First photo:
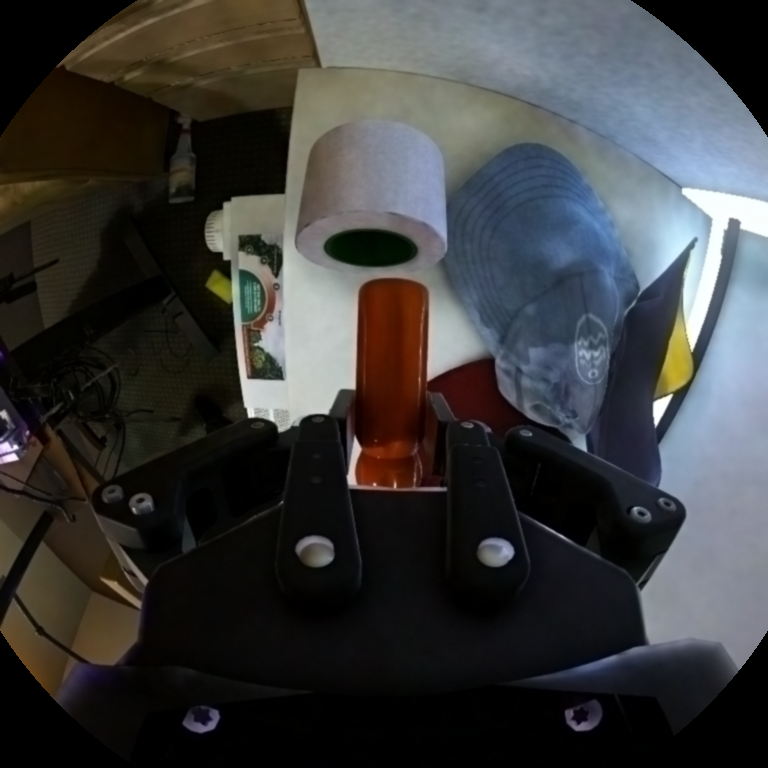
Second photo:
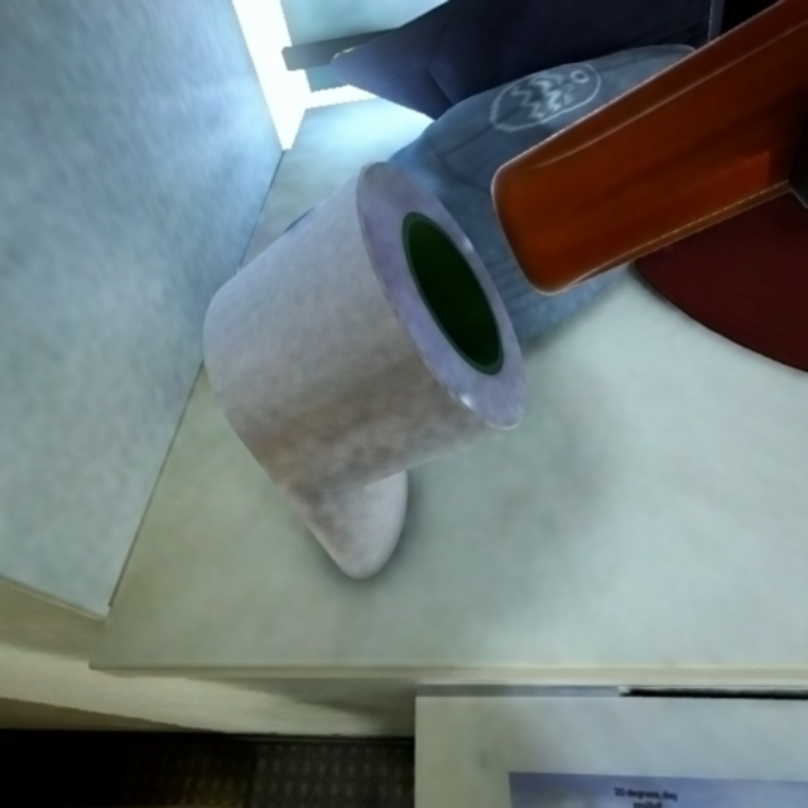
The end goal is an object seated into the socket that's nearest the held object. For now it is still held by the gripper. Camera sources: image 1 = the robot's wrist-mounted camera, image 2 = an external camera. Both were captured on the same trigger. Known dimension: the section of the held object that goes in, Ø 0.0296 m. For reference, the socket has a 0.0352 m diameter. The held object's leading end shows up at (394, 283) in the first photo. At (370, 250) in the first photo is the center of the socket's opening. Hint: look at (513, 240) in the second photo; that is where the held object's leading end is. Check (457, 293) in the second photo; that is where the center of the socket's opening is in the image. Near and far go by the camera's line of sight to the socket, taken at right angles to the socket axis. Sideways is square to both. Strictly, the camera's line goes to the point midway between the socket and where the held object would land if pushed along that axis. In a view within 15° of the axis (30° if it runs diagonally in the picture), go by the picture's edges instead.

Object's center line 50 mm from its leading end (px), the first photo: (390, 402)
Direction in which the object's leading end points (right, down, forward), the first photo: [0.03, -0.99, -0.10]
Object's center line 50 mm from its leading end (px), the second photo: (778, 104)
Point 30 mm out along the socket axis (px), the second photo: (592, 215)
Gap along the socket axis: 14 mm
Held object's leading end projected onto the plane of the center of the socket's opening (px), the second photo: (461, 271)
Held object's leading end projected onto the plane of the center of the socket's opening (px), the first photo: (394, 254)

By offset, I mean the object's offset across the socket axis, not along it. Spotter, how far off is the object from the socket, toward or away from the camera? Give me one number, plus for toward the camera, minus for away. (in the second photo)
-10 mm

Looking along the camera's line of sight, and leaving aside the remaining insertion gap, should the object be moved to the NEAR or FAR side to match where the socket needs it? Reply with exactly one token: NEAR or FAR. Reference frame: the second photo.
NEAR

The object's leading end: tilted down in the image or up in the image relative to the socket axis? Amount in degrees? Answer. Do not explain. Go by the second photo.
Up, 4°

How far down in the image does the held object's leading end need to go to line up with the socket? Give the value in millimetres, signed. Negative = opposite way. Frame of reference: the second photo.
4

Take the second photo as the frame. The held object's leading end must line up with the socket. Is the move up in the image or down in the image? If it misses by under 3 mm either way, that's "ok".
Down

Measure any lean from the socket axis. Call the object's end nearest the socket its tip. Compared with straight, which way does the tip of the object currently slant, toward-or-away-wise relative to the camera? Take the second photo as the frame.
Toward the camera

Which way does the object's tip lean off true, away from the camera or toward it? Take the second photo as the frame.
Toward

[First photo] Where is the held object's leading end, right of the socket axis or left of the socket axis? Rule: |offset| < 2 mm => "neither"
Right

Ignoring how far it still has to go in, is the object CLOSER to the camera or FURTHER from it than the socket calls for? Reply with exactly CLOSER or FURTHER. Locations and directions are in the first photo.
FURTHER

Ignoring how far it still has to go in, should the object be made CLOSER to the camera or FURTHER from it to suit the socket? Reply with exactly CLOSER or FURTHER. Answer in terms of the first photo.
CLOSER
